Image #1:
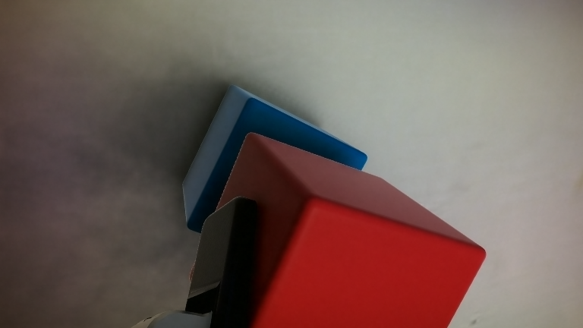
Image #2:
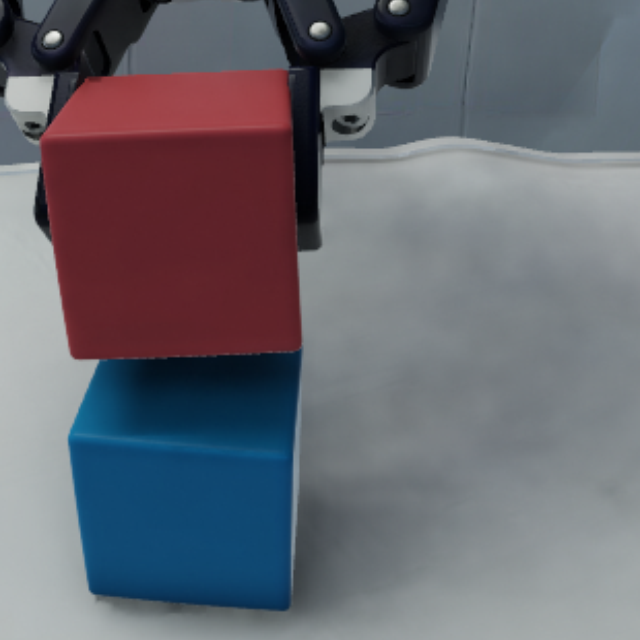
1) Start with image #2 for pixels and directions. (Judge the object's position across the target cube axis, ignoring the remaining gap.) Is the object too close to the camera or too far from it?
Too far
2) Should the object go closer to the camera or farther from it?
Closer
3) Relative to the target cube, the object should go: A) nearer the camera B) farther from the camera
A
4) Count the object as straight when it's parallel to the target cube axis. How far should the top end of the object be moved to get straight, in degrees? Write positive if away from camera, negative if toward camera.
-2°
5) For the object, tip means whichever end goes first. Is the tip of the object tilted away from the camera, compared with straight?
No
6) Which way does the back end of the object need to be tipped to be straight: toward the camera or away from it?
The back end needs to be tipped toward the camera.
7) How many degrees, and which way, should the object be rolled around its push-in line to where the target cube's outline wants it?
5° clockwise.
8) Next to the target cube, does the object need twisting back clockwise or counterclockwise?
clockwise
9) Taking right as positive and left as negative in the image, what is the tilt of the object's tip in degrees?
5°
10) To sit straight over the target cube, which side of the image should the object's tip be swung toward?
Left
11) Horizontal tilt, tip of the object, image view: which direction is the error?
Right
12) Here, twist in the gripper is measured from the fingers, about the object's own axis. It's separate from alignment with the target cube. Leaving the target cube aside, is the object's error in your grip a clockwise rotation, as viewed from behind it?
No
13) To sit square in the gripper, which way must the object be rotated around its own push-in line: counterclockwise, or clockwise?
It must be rotated clockwise, by 5 degrees.
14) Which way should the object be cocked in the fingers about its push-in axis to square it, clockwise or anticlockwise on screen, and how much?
clockwise, 5°
